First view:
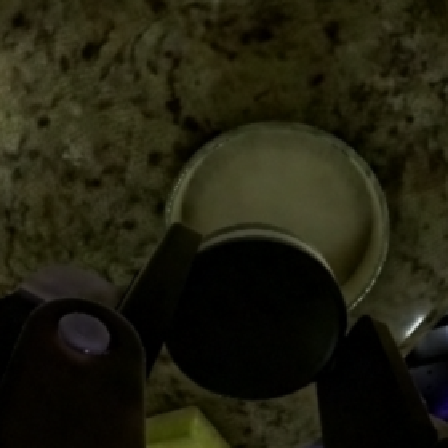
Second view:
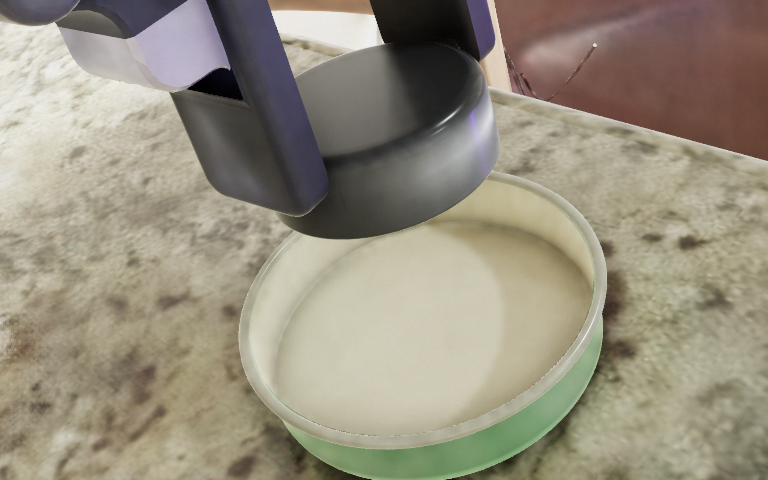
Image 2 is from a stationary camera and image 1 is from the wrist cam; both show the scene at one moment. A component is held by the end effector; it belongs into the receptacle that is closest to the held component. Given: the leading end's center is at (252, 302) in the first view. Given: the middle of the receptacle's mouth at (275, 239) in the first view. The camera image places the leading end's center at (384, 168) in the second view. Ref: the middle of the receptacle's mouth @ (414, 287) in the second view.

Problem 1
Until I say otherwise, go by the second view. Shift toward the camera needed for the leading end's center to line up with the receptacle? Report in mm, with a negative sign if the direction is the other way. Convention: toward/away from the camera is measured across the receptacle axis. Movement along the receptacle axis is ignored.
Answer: -6.0
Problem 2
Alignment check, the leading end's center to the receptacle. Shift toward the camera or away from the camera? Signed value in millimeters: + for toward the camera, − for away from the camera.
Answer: -6.0
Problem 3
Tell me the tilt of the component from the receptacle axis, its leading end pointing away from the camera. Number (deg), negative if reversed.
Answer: -6.0
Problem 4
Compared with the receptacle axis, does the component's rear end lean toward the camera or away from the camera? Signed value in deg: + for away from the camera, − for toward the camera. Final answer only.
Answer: +6.0
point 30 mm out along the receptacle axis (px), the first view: (274, 282)
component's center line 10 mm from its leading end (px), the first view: (254, 324)
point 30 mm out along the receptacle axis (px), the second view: (376, 170)
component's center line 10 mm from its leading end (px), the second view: (368, 118)
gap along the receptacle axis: 34.3 mm
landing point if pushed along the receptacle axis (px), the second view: (428, 305)
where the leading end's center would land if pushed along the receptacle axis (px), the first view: (259, 249)
